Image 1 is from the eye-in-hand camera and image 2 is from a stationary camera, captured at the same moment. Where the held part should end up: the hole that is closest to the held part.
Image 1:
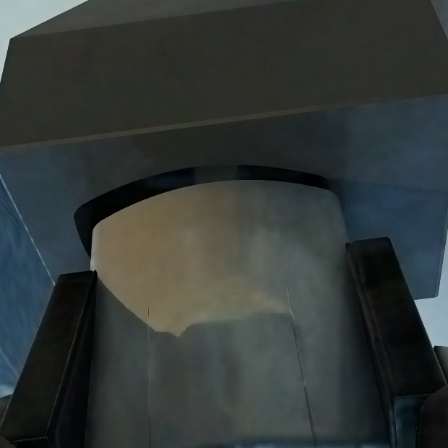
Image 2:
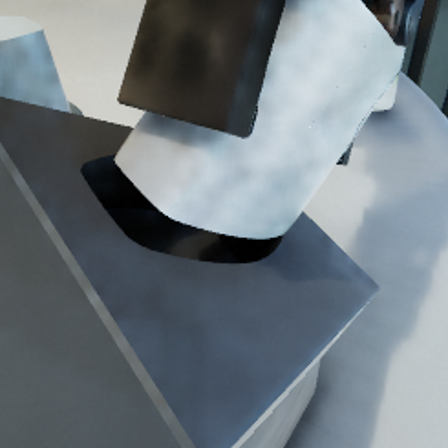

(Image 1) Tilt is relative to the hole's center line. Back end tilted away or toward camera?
toward
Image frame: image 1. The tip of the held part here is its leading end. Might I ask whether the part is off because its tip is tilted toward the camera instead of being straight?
No
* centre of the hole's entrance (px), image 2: [205, 203]
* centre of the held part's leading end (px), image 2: [220, 193]
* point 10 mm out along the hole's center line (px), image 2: [233, 167]
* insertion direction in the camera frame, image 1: [-0.07, -0.68, 0.73]
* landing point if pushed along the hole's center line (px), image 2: [212, 204]
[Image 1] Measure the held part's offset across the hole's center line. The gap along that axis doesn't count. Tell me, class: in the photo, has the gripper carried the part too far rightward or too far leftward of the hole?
It has carried it too far rightward.
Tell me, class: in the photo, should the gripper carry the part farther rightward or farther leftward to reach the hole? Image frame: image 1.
It should carry it farther leftward.
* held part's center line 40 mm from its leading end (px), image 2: [327, 38]
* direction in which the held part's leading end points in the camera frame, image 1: [-0.07, -0.63, 0.78]
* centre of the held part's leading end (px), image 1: [219, 237]
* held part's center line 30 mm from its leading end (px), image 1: [232, 393]
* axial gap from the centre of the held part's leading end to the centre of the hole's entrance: 3 mm
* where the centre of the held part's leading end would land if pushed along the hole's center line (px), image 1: [218, 224]
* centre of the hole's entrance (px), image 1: [207, 225]
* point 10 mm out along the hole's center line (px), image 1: [210, 271]
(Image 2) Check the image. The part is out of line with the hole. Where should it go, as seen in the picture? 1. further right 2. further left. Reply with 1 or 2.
2
